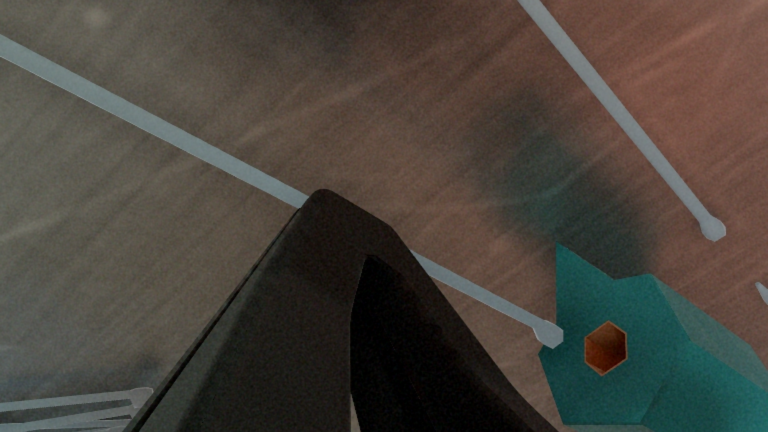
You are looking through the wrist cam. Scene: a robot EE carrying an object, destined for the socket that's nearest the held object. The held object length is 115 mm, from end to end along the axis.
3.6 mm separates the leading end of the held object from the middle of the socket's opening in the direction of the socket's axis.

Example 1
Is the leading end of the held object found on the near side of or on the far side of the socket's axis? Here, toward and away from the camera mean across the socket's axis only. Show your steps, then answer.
Leading end at [558, 338], socket at [605, 347]
Gap along the axis ≈ 3.6 mm
Pushed straight in, it lands at [569, 345]
Its miss has a component of 31.6 px to the far side
Scale that way ≈ 4.17 px/mm
Offset = 31.6 / 4.17 = 7.6 mm
So: far side
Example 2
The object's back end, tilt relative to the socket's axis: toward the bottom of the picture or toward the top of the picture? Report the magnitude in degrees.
2° down
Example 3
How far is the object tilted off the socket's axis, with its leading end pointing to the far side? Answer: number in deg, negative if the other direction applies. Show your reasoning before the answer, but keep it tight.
Leading end at [558, 338]
50 mm back along its center line: [358, 236]
If it were straight, that would be at [355, 222]
The difference has a component of 9.4 px to the near side
At about 2.86 px/mm, that's 9.4 / 2.86 = 3.3 mm
Its back end leans asin(3.3 / 50) = 4° that way, so its leading end points to the far side
So: 4
